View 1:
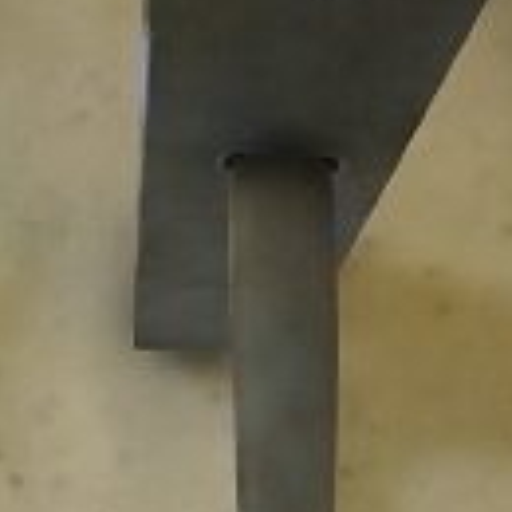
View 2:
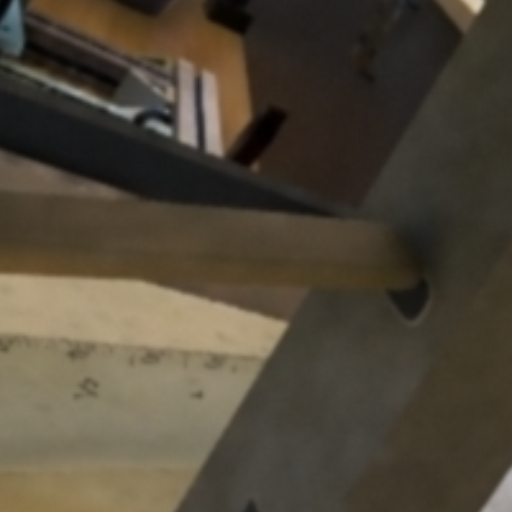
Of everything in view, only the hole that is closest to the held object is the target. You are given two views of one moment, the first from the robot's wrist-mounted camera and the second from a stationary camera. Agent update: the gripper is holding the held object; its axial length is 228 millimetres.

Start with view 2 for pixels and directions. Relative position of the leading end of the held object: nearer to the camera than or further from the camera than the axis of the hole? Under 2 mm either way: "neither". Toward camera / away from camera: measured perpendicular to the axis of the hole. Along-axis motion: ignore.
neither
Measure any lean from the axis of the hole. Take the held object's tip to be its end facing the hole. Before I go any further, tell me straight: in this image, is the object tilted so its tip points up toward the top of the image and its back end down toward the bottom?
Yes
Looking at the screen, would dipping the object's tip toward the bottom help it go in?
Yes
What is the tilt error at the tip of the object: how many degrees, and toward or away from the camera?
3° toward the camera
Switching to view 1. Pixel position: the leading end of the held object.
[280, 154]
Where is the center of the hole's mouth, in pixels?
[282, 164]
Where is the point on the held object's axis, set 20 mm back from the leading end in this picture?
[283, 296]
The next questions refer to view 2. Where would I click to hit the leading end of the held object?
[409, 257]
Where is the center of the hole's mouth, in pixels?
[400, 279]
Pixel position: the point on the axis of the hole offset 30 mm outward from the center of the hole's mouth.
[224, 239]
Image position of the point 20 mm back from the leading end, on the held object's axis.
[292, 249]
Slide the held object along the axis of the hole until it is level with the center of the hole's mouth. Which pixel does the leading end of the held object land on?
[410, 257]
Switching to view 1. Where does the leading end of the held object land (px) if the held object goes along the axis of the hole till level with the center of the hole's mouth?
[280, 153]
